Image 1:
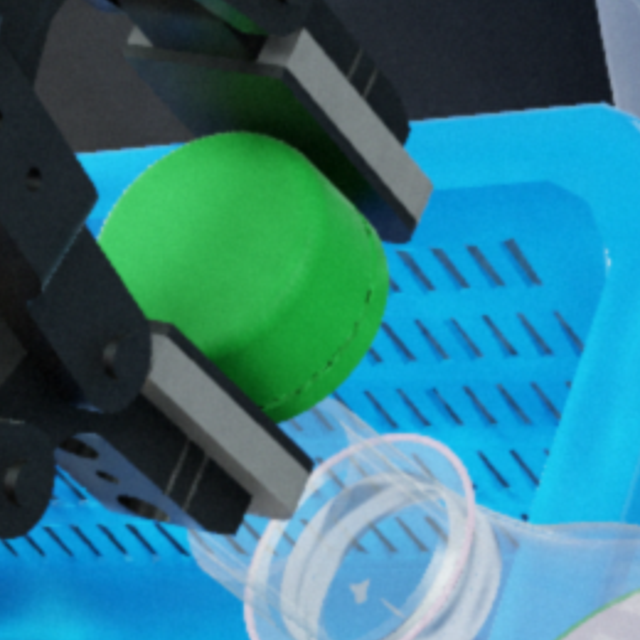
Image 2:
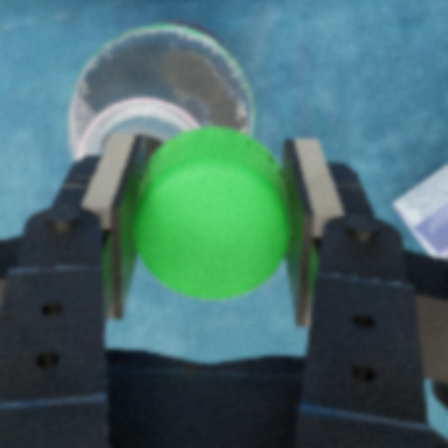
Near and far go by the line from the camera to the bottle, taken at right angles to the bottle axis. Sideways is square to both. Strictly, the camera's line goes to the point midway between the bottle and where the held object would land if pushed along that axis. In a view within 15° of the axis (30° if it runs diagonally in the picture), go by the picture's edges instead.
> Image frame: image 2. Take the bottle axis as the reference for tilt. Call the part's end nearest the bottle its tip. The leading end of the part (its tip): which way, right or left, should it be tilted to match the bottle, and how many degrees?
Left, 2°

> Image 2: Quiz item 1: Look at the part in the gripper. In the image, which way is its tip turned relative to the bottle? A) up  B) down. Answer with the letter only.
A

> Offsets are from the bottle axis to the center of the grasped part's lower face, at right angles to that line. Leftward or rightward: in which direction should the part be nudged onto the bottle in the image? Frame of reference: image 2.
Leftward

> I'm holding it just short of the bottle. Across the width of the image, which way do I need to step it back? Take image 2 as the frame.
To the left.

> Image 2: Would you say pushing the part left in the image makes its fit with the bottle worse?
No
